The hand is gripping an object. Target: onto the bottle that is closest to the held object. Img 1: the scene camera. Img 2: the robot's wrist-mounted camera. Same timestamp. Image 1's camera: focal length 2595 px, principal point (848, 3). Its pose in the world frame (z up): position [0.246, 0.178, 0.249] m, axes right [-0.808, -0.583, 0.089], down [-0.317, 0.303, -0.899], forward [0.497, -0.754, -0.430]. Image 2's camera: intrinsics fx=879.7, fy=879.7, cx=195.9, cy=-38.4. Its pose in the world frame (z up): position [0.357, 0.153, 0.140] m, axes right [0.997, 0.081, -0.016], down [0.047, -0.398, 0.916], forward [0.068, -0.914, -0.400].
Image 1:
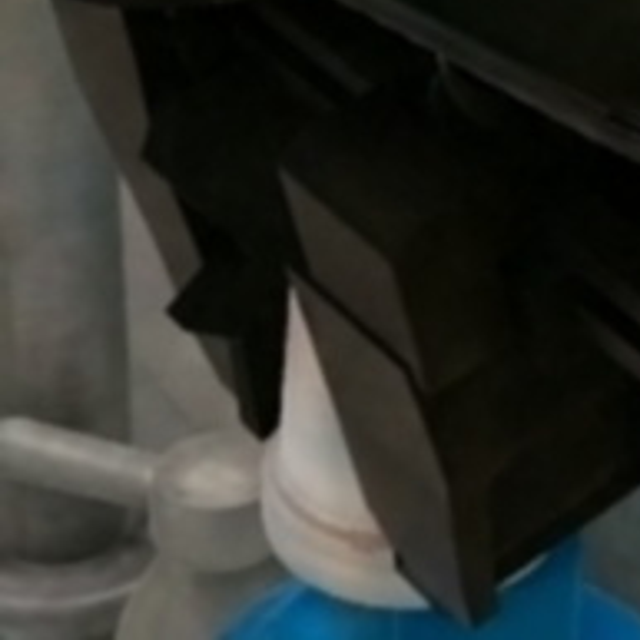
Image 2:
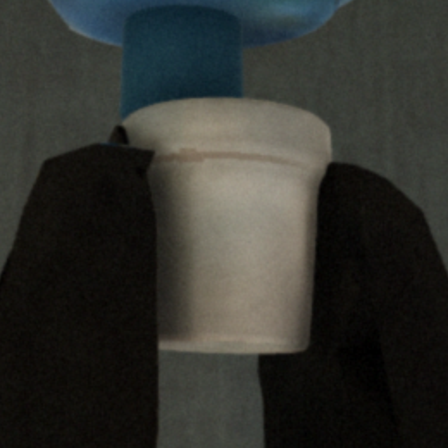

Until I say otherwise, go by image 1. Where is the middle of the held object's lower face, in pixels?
(417, 508)
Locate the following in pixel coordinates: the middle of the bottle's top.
(488, 533)
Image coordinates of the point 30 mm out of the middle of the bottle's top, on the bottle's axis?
(499, 221)
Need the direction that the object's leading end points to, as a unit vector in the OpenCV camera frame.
[-0.07, 0.87, 0.49]
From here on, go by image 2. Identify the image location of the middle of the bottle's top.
(181, 120)
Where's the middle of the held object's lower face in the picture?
(225, 129)
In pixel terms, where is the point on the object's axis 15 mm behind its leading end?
(222, 260)
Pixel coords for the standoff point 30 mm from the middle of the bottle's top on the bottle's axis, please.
(175, 390)
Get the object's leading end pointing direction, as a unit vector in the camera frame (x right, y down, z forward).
[0.03, -0.89, 0.46]
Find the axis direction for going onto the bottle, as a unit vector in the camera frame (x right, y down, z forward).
[0.02, -0.92, 0.40]
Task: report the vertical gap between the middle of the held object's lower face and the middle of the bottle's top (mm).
2
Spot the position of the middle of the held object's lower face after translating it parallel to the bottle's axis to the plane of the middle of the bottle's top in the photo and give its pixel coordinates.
(225, 115)
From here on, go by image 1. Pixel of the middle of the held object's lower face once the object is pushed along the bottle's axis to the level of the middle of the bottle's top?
(417, 525)
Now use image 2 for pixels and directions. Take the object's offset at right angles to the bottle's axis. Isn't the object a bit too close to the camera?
Yes
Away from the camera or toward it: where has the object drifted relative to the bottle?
Toward it
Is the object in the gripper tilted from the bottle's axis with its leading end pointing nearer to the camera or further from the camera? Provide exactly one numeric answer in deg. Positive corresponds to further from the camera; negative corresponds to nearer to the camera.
4
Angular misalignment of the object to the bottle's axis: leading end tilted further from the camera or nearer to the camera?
Further
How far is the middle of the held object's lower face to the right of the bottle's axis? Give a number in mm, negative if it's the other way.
5
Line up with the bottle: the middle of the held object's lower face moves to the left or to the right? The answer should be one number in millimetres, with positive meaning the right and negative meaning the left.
-5
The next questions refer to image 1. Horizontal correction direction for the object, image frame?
right
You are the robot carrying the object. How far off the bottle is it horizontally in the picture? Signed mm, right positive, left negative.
-6 mm
